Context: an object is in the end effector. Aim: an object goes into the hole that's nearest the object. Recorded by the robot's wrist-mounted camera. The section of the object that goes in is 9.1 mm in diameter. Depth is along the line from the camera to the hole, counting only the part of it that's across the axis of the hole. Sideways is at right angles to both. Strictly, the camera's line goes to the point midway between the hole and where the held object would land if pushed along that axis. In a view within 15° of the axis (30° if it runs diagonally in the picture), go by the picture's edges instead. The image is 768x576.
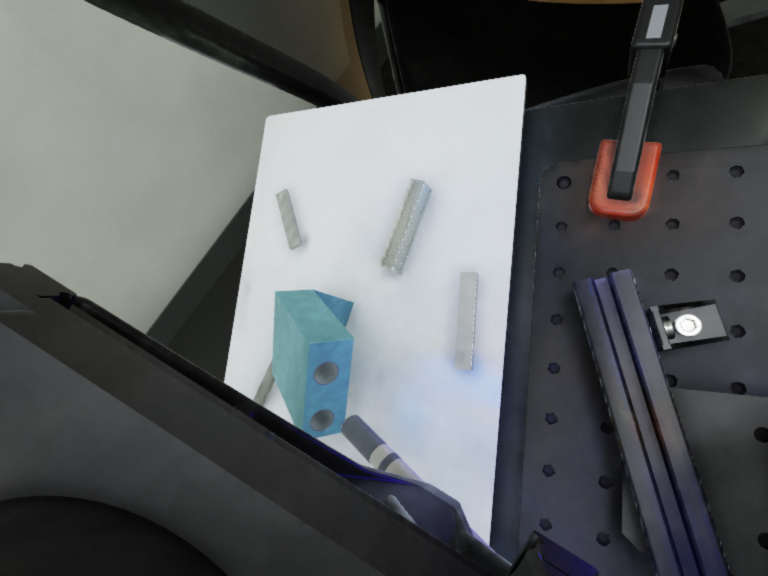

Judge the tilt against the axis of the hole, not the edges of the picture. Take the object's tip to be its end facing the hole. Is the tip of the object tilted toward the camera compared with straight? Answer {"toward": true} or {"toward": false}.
{"toward": true}

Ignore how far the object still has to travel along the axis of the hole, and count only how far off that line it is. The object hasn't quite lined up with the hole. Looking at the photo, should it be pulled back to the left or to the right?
It should be pulled back to the right.

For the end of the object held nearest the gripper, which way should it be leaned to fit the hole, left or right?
left

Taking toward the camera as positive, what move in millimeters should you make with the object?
2 mm

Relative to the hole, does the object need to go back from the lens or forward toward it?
Forward toward the lens, 2 mm.
